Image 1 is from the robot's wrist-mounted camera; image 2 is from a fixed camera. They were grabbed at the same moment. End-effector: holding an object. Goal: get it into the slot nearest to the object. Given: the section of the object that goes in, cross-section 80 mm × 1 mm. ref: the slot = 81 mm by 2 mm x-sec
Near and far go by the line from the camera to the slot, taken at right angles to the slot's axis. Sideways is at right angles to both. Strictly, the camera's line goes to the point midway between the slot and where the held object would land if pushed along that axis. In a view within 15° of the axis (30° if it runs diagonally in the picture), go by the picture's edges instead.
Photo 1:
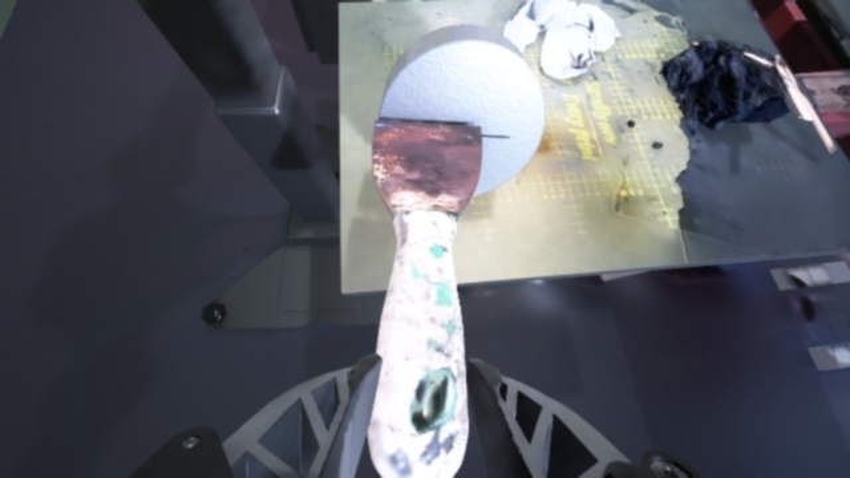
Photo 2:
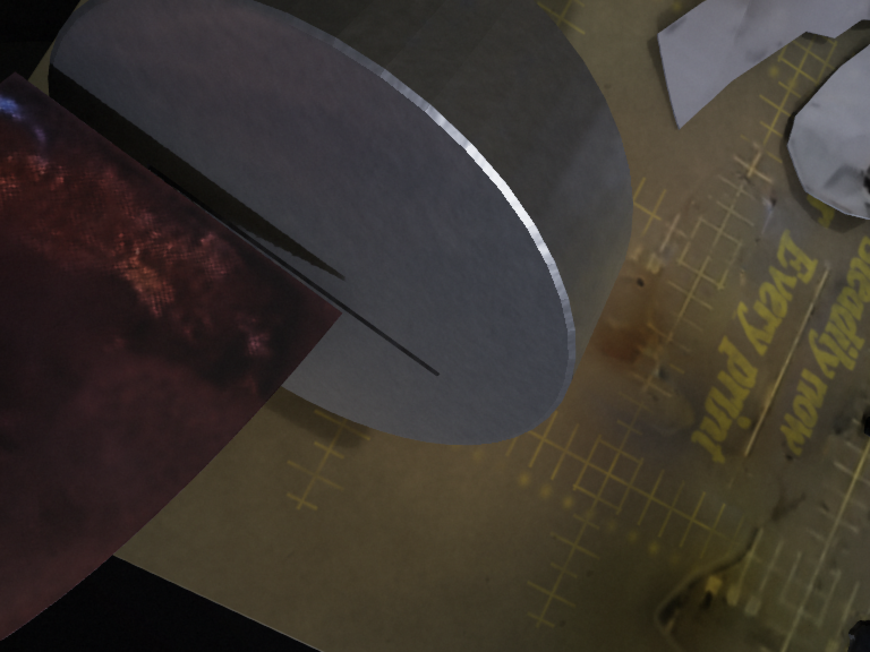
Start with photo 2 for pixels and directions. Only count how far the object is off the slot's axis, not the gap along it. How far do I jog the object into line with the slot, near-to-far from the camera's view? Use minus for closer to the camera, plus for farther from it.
+6.9 mm

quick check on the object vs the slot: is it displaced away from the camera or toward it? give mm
toward the camera, 6.9 mm

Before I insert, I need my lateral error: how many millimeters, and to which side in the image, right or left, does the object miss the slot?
28.3 mm, left

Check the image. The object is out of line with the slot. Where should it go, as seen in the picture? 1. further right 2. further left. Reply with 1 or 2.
1

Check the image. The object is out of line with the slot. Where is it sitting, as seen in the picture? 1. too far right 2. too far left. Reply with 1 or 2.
2
